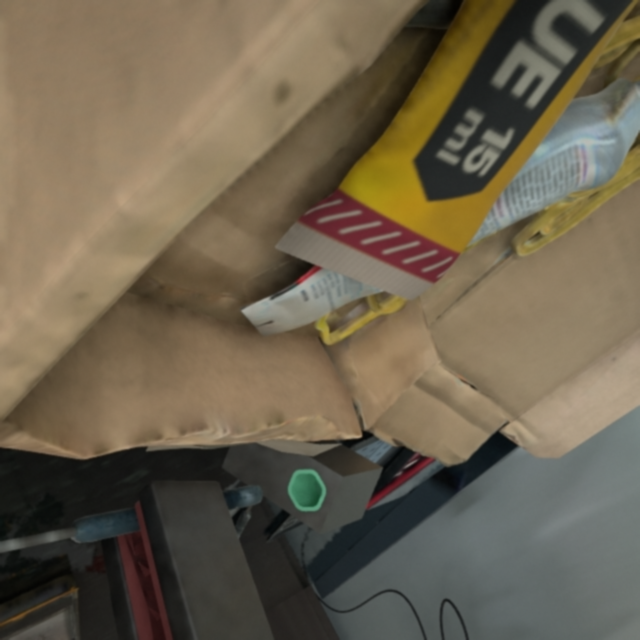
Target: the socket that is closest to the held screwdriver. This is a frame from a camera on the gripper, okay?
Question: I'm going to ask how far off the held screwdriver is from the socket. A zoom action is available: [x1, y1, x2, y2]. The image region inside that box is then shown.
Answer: [190, 390, 380, 580]
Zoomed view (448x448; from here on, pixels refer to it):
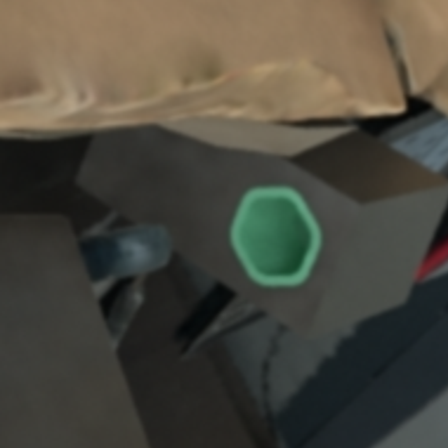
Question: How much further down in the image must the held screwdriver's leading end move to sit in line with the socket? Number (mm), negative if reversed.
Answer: 2.0
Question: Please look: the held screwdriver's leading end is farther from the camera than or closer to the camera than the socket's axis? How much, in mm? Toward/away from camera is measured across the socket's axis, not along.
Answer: 4.7 mm closer
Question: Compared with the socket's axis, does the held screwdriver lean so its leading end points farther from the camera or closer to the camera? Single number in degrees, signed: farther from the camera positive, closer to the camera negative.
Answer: -6
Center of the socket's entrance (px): [274, 236]
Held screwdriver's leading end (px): [161, 244]
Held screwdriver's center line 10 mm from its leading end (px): [97, 257]
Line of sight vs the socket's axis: 31 degrees
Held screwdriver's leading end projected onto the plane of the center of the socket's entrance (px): [302, 213]
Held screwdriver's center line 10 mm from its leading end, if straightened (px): [106, 256]
